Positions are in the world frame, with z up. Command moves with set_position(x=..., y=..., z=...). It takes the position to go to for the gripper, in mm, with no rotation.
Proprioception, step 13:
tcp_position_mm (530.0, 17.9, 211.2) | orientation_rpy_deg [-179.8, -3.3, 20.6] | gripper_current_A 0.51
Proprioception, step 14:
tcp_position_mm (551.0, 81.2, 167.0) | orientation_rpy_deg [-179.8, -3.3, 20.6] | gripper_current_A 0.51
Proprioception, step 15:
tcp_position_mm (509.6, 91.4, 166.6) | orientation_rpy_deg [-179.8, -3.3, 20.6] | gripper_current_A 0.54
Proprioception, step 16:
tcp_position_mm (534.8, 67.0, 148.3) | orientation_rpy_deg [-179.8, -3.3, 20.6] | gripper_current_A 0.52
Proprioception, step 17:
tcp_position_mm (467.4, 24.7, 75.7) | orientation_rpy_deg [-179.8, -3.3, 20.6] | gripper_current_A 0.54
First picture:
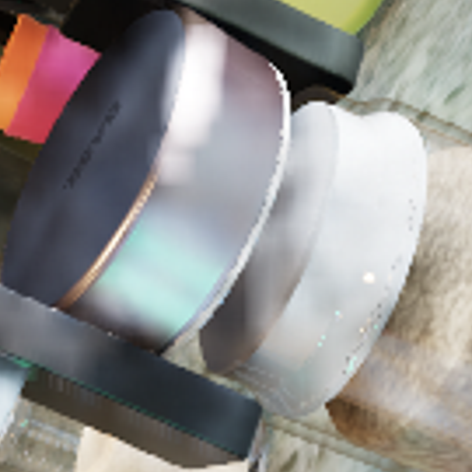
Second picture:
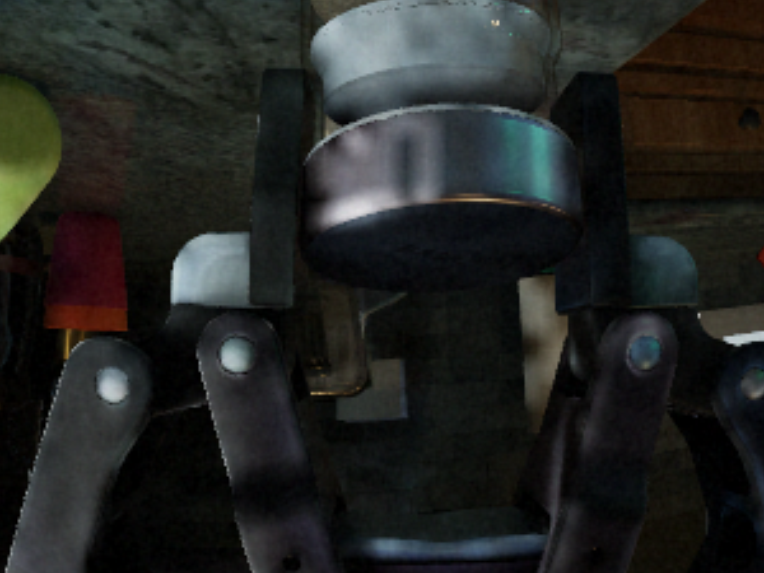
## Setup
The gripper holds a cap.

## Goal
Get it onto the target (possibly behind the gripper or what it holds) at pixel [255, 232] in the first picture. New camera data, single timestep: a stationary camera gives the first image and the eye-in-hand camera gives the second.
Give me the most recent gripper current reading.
0.54 A
